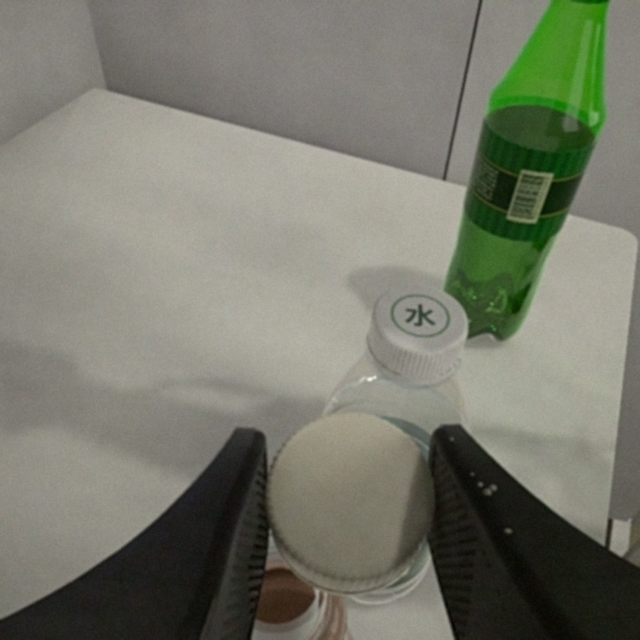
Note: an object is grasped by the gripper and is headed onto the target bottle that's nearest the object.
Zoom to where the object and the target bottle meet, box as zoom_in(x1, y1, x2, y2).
zoom_in(150, 270, 520, 640)
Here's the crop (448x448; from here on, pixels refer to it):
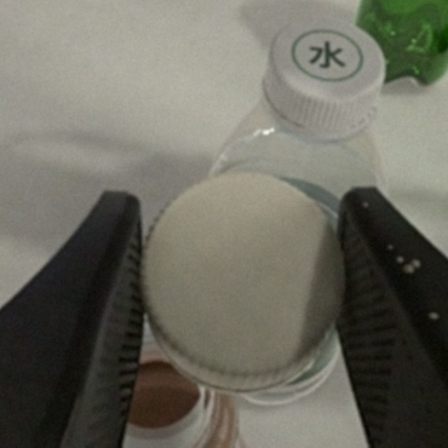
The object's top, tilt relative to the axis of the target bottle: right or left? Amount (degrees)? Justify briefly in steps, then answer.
Bottom at [239, 292]
10 mm back along its center line: [241, 275]
If it were straight, that would be at [243, 263]
The difference has a component of 2.3 px left
At about 6.37 px/mm, that's 2.3 / 6.37 = 0.4 mm
Its top leans asin(0.4 / 10) = 2° that way, so its bottom points right
So: left, 2°
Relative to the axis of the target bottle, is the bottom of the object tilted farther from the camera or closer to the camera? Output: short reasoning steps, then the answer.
Bottom at [239, 292]
10 mm back along its center line: [241, 275]
If it were straight, that would be at [243, 263]
The difference has a component of 11.7 px closer to the camera
At about 5.83 px/mm, that's 11.7 / 5.83 = 2.0 mm
Its top leans asin(2.0 / 10) = 12° that way, so its bottom points farther from the camera
So: farther
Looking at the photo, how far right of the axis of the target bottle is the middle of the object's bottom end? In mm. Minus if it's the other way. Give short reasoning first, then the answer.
Bottom at [239, 292], target bottle at [153, 373]
Gap along the axis ≈ 36.0 mm
Pushed straight on, it lands at [227, 375]
Its miss has a component of 73.8 px right
Scale that way ≈ 4.93 px/mm
Offset = 73.8 / 4.93 = 15.0 mm
So: 15.0
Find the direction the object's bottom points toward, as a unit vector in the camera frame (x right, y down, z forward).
[0.01, 0.54, 0.84]
